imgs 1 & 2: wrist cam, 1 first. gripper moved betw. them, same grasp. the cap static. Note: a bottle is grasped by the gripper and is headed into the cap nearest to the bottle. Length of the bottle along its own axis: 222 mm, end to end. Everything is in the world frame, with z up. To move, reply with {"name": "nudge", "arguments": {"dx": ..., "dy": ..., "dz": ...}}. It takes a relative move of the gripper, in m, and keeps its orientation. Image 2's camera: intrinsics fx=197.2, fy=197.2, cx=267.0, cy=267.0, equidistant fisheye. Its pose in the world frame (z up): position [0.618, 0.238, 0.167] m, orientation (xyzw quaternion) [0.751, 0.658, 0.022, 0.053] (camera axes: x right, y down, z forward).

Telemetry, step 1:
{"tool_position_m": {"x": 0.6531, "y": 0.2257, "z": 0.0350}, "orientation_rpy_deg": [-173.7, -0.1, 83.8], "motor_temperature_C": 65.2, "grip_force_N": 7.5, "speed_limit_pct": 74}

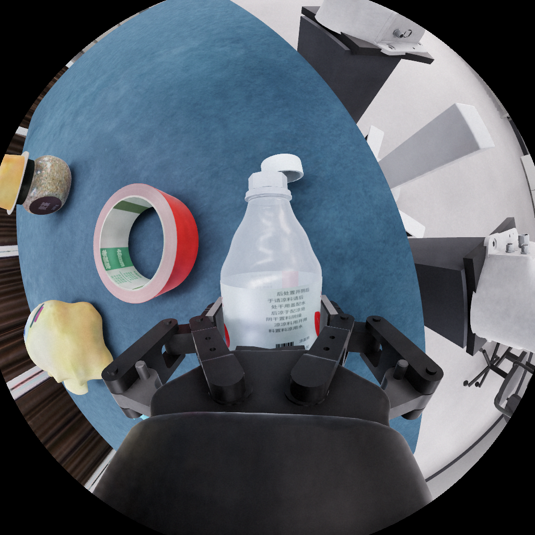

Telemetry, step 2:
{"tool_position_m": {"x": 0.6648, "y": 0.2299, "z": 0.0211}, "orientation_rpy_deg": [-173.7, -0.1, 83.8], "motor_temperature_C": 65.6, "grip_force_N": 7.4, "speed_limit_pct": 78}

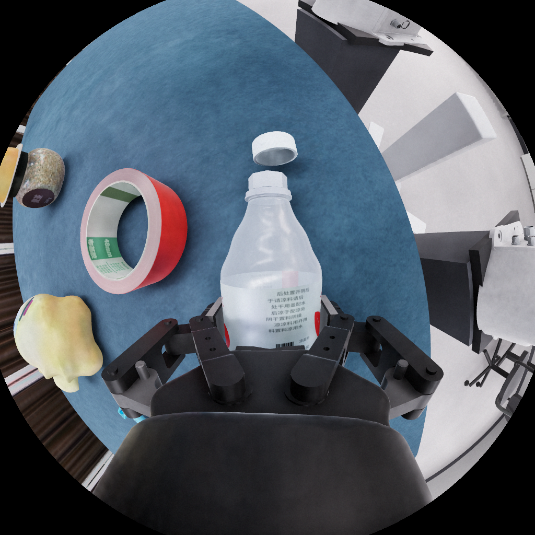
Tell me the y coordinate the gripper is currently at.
0.2299
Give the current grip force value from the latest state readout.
7.4 N
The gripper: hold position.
{"name": "nudge", "arguments": {"dx": 0.0000, "dy": 0.0000, "dz": 0.0000}}
